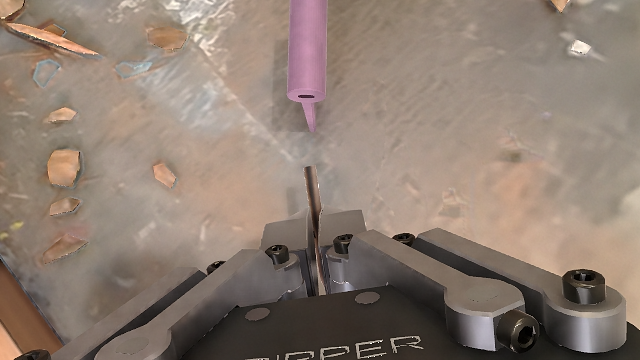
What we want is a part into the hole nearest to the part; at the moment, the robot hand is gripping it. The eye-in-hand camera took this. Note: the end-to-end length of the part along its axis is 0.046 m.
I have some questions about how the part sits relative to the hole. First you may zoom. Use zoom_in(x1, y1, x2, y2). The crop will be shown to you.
zoom_in(200, 20, 420, 240)
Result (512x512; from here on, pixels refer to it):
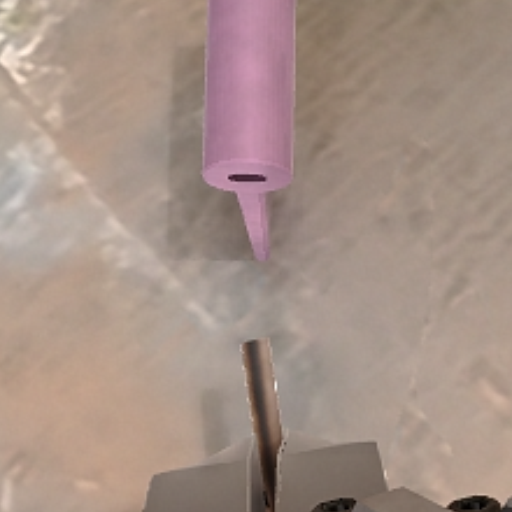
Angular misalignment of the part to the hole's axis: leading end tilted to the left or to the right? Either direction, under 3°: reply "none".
Left
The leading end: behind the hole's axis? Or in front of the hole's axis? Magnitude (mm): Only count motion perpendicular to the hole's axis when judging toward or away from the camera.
0.0 mm
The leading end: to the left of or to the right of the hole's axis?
Right
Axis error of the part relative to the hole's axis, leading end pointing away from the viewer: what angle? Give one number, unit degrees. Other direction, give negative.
2
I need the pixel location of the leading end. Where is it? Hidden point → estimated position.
[254, 340]
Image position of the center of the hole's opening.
[247, 178]
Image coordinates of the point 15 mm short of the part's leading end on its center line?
[269, 434]
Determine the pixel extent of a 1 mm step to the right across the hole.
6.3
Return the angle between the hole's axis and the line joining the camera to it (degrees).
71
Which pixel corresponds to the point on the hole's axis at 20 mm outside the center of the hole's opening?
[244, 300]
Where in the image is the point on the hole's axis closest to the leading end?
[243, 340]
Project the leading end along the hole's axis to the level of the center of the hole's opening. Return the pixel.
[258, 178]
